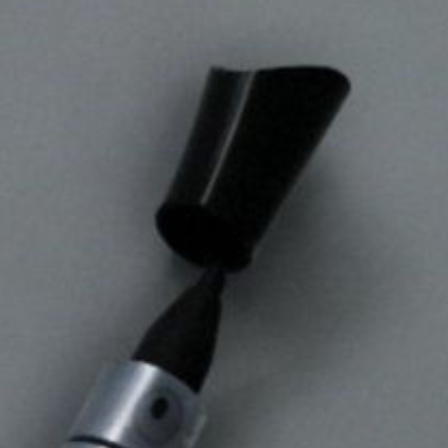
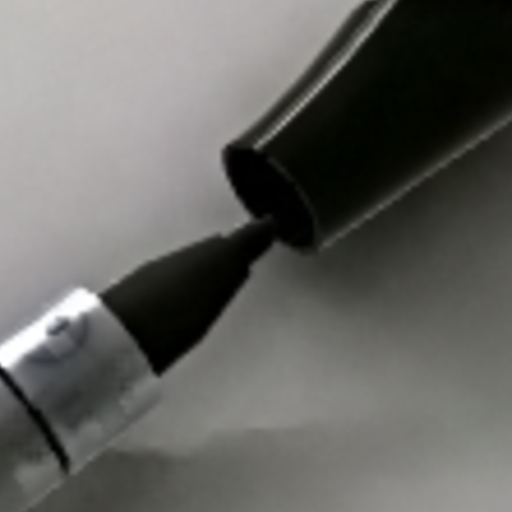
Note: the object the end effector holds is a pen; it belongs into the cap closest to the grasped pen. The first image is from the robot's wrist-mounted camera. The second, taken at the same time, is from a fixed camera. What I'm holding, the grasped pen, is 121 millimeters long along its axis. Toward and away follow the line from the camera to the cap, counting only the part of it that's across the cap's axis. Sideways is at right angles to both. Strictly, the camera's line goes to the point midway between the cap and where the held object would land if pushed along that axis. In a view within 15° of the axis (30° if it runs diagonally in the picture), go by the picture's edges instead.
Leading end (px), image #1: [221, 263]
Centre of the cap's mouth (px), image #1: [203, 237]
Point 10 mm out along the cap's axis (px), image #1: [175, 289]
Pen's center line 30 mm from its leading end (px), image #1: [135, 432]
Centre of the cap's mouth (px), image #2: [270, 198]
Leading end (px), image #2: [276, 221]
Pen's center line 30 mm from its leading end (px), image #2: [68, 380]
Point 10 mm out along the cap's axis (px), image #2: [204, 247]
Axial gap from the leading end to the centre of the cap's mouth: 2.7 mm
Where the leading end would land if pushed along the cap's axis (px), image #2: [294, 207]
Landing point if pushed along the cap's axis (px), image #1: [228, 250]
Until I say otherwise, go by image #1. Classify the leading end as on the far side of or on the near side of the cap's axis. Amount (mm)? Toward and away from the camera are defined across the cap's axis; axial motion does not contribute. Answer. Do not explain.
Near side, 0.2 mm
